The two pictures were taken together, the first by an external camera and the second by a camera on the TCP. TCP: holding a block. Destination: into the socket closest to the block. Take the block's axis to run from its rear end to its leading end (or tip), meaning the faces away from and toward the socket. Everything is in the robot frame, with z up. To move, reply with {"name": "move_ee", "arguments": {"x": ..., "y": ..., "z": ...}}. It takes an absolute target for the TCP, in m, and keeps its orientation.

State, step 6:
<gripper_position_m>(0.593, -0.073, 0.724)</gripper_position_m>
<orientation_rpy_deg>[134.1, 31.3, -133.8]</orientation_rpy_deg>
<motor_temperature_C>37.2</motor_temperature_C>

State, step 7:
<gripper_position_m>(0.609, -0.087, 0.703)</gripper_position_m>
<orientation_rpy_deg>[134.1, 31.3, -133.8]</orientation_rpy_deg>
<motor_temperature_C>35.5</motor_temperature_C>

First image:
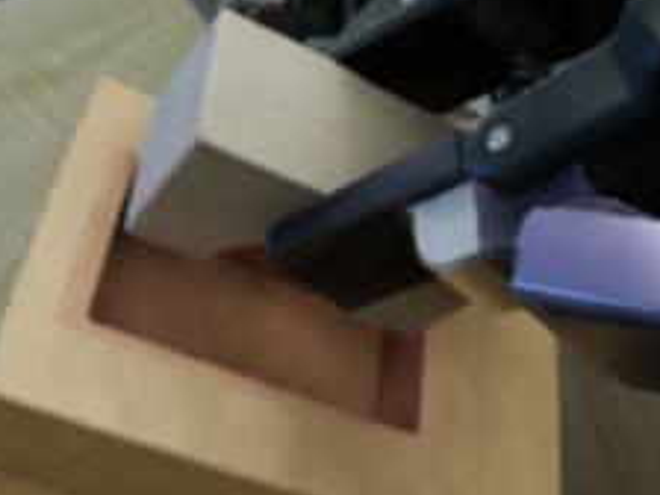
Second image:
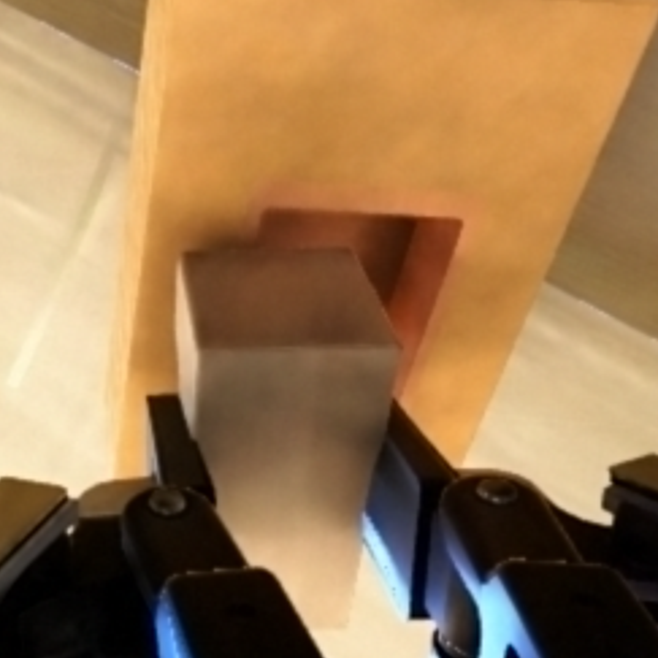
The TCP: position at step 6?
(0.593, -0.073, 0.724)
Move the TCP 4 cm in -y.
{"name": "move_ee", "arguments": {"x": 0.609, "y": -0.127, "z": 0.703}}
